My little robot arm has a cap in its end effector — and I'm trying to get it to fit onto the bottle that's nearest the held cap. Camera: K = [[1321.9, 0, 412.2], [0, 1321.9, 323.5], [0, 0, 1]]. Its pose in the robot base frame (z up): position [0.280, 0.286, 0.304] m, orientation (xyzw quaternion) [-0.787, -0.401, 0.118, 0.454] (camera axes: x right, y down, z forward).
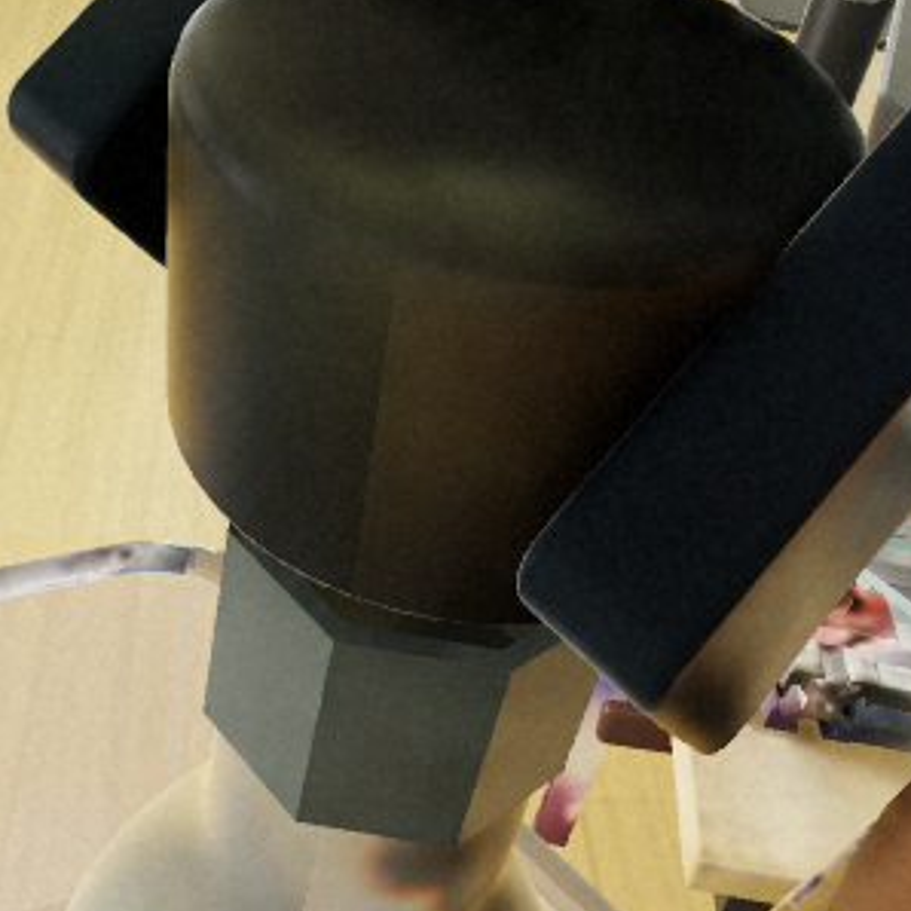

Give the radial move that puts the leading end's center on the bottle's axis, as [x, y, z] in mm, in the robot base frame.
[-3.3, 3.8, 0.0]
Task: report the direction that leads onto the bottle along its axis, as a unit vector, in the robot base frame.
[0.00, 0.00, -1.00]
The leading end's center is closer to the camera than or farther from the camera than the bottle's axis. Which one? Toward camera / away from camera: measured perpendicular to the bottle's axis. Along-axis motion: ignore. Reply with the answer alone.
closer
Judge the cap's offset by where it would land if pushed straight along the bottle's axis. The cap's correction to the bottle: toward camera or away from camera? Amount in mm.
Away from camera, 5.0 mm.
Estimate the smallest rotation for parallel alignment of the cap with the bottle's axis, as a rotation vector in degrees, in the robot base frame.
[-5, -2, 0]
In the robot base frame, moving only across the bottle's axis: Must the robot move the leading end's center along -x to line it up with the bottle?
yes
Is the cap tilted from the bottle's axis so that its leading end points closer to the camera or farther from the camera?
farther
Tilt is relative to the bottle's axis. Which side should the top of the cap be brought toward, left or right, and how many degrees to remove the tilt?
Right, 2.1°
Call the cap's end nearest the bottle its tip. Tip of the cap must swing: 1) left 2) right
1
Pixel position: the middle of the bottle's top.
[431, 507]
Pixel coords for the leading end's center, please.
[463, 399]
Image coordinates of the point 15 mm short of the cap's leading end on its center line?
[512, 161]
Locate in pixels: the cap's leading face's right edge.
[753, 466]
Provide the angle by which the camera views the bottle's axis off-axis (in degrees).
48.5
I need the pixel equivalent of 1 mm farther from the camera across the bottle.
10.9
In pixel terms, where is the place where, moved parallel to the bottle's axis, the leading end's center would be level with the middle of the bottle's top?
[420, 564]
